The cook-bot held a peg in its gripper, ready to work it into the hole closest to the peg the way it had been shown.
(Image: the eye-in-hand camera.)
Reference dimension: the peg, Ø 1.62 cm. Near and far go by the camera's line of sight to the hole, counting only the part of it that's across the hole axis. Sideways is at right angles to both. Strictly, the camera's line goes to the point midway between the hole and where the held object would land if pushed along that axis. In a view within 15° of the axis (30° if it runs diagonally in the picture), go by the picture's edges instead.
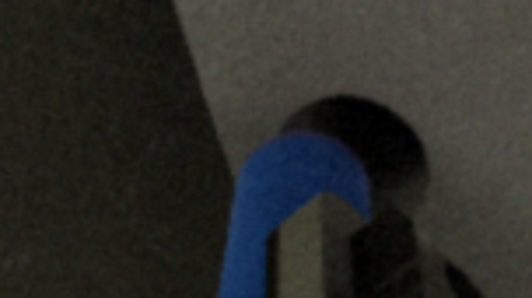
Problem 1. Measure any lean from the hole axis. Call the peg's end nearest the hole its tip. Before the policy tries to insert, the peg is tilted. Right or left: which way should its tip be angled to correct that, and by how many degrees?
Right, 12 degrees
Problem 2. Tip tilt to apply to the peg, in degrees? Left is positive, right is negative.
-12°
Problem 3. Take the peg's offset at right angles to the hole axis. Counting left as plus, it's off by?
3.9 mm
